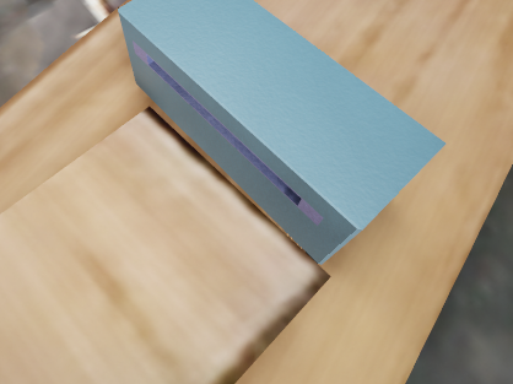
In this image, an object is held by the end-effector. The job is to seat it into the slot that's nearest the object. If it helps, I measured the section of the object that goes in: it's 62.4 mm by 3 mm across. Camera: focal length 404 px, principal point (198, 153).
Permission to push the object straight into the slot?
No. Twist the object 2.7° clockwise, as seen from its back end. Shift the object 14.5 mm toward the top of the picture and 13.8 mm further from the camera. Then guide it straight in.
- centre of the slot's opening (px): (215, 124)
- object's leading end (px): (229, 183)
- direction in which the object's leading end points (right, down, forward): [0.74, -0.60, 0.32]
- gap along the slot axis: 12.7 mm
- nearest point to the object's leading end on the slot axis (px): (182, 149)
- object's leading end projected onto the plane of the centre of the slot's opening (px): (265, 152)
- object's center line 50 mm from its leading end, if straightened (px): (56, 329)
